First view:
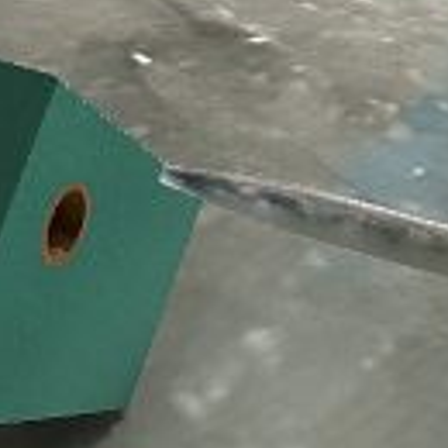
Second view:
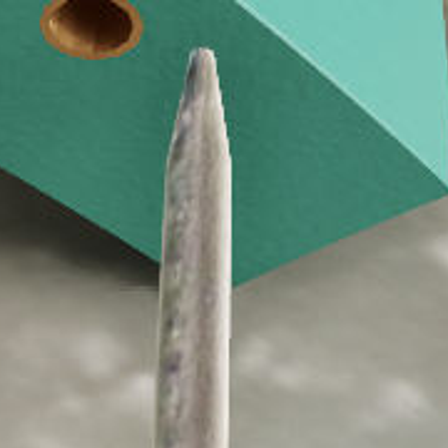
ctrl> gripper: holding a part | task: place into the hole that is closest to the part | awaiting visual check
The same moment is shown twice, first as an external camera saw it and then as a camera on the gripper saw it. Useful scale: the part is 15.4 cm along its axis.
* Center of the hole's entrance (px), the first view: (66, 224)
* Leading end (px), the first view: (164, 174)
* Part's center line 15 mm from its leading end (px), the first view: (298, 210)
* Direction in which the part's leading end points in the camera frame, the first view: [-0.92, -0.25, 0.31]
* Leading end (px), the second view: (202, 55)
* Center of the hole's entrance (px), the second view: (91, 25)
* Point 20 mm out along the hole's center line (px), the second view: (70, 181)
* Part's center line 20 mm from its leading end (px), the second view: (197, 219)
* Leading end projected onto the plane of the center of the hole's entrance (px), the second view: (205, 12)
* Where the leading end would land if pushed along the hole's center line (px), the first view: (115, 158)
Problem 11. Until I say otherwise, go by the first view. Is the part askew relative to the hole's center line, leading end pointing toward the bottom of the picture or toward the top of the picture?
Down
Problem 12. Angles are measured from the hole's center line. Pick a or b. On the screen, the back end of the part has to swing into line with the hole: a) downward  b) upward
a
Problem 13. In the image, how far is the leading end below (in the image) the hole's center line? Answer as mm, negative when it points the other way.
-8.3
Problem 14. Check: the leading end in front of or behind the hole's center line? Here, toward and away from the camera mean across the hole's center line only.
Behind
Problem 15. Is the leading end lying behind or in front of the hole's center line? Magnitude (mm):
6.1 mm behind
